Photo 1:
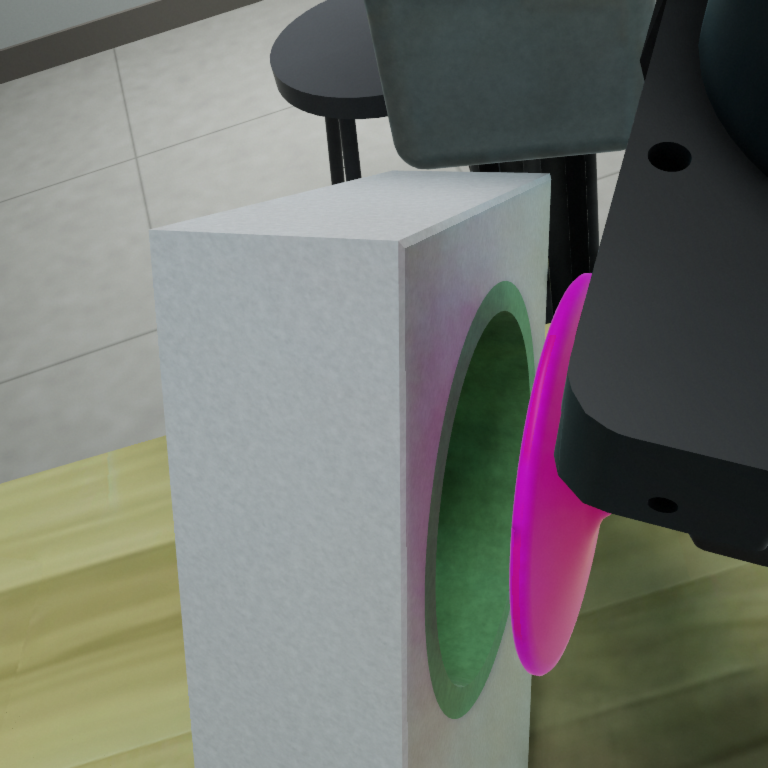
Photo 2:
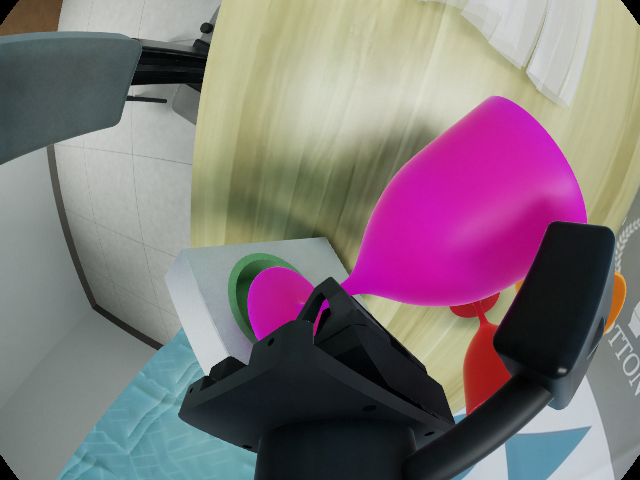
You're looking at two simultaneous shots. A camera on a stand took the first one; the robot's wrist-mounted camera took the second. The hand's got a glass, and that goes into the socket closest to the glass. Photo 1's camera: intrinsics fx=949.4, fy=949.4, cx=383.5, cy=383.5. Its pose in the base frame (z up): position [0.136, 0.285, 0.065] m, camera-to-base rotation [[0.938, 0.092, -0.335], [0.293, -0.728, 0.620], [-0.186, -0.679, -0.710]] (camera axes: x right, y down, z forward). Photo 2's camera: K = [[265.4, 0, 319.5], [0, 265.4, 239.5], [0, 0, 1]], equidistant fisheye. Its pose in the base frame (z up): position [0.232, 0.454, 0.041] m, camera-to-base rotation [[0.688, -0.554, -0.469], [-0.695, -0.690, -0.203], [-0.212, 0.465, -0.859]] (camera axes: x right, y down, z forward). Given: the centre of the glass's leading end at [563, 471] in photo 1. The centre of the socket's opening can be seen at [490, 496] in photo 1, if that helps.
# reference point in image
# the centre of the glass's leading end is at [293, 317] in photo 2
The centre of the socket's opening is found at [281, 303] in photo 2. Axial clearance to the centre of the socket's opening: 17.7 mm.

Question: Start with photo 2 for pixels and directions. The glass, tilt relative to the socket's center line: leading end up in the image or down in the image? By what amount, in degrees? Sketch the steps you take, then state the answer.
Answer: Leading end at [293, 317]
50 mm back along its center line: [351, 286]
If it were straight, that would be at [348, 282]
The difference has a component of 4.6 px down in the image
At about 1.72 px/mm, that's 4.6 / 1.72 = 2.7 mm
Its tail end leans asin(2.7 / 50) = 3° that way, so its leading end points up in the image
So: Up, 3 deg

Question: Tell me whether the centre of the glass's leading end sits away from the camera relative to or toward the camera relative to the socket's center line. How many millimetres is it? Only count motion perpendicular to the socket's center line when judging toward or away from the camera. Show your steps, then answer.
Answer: Photo 2: leading end at [293, 317], socket at [281, 303]
Photo 1: leading end at [563, 471], socket at [490, 496]
Let g be the gap along the axis, d the offset away from photo 2's camera, and s the offset downward in photo 2
s ≈ 13.0 mm
In photo 2 it looks 1.9 mm out along the axis: 0.73 g + 0.68 d - 0.03 s = 1.9
In photo 1 it looks -6.5 mm across the axis (down is positive): 0.85 d + 0.53 s = -6.5
Solving: g = 17.8 mm, d = -15.8 mm
So: Toward, 15.8 mm
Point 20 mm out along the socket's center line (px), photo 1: [584, 508]
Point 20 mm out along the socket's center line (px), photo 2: [297, 292]
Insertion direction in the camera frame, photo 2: [-0.69, 0.55, 0.47]
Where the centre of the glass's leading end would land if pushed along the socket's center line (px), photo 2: [278, 326]
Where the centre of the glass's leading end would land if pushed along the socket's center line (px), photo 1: [473, 460]
